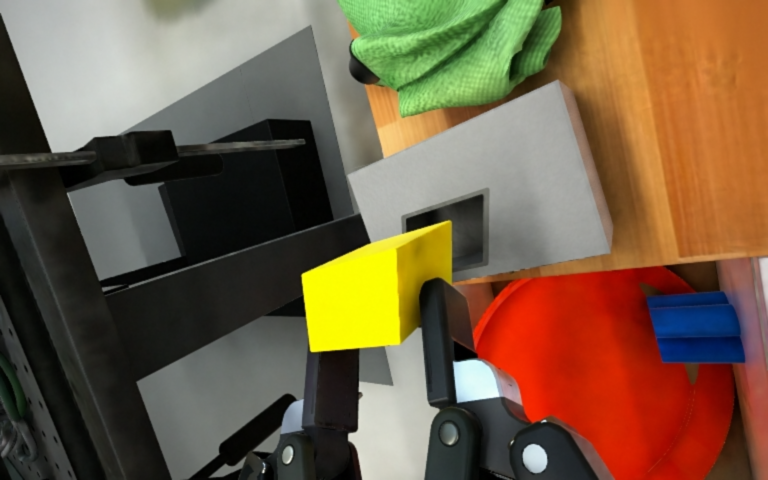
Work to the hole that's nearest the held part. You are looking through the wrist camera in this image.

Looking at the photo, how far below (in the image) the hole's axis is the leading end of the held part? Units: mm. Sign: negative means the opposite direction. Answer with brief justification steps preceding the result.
Leading end at [408, 267], hole at [442, 239]
Gap along the axis ≈ 32.8 mm
Pushed straight in, it lands at [441, 246]
Its miss has a component of 7.4 px toward the bottom of the picture
Scale that way ≈ 2.04 px/mm
Offset = 7.4 / 2.04 = 3.6 mm
So: +3.6

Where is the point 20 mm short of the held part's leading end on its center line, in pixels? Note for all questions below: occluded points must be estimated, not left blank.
[382, 285]

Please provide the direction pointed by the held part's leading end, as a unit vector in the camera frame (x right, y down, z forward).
[0.52, -0.24, 0.82]

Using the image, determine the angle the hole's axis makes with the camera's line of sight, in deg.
27

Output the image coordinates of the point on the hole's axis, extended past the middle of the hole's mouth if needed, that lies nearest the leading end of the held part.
[409, 259]

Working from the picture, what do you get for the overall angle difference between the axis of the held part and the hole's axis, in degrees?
0
